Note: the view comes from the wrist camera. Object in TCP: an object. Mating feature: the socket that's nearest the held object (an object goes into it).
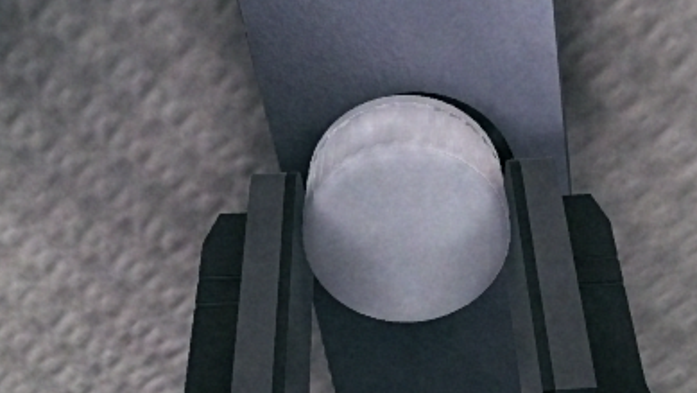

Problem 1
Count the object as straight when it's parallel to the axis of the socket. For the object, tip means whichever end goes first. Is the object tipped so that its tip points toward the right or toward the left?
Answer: Its tip points toward the left.
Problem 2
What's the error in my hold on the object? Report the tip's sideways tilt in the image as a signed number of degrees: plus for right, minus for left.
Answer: -5°
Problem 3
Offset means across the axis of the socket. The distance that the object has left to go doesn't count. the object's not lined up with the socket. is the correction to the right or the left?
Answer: to the right
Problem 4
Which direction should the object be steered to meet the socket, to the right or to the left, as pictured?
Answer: It should be steered to the right.
